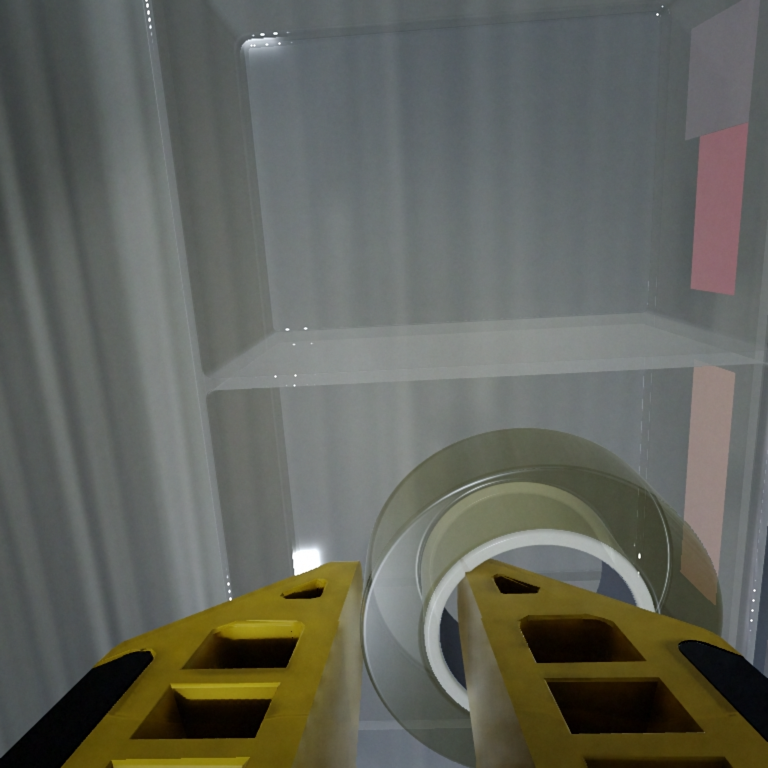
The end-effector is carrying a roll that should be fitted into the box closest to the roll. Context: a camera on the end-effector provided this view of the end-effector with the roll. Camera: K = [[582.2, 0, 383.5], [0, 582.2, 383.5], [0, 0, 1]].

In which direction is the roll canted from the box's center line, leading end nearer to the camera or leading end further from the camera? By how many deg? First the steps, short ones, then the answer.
If it were straight, the roll would be seen about 33° from end-on
It's seen about 33° from end-on
Its back end leans 33 - 33 = 0°
Answer: 0 degrees
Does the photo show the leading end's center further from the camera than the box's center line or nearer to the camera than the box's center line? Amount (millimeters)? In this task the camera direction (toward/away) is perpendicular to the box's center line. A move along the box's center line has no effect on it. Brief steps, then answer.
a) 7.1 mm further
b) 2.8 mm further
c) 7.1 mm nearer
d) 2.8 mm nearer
Leading end at (517, 569), box at (487, 561)
Gap along the axis ≈ 0.5 mm
Pushed straight in, it lands at (516, 568)
Its miss has a component of 14.1 px further from the camera
Scale that way ≈ 5.05 px/mm
Offset = 14.1 / 5.05 = 2.8 mm
Answer: b
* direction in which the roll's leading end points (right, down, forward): [0.03, -0.25, 0.97]
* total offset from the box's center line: 5.4 mm
